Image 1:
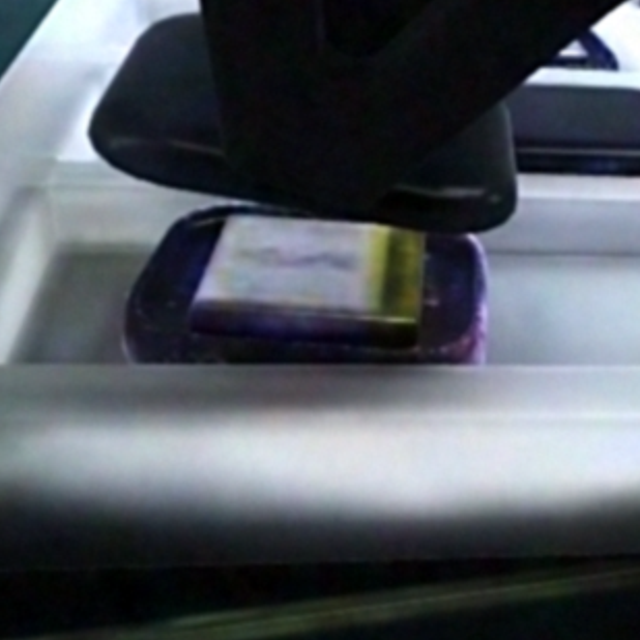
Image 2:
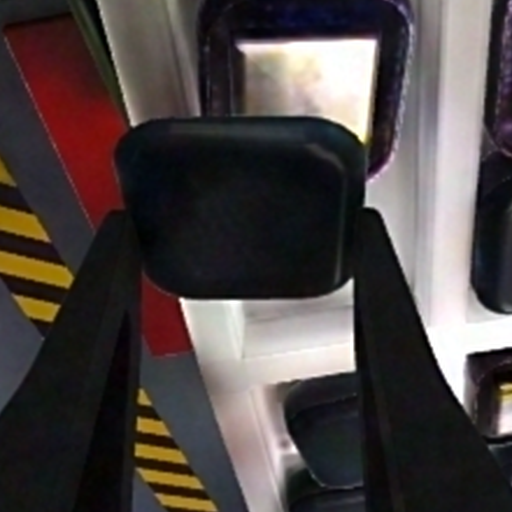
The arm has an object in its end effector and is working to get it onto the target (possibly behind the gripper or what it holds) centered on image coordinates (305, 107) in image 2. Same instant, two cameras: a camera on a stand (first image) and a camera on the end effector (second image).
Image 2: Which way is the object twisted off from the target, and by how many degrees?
Counterclockwise, 2°
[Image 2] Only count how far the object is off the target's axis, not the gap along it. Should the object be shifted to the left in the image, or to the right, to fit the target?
It should be shifted to the right.
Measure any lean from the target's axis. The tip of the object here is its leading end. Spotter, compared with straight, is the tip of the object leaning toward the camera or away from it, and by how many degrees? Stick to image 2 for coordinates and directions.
Toward the camera, 7°
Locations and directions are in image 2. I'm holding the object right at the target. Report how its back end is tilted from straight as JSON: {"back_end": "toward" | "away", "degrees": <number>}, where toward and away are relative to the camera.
{"back_end": "away", "degrees": 7}
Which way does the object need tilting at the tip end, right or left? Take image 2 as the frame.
Left
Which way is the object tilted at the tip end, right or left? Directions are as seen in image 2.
Right
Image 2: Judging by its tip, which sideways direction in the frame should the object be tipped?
Left
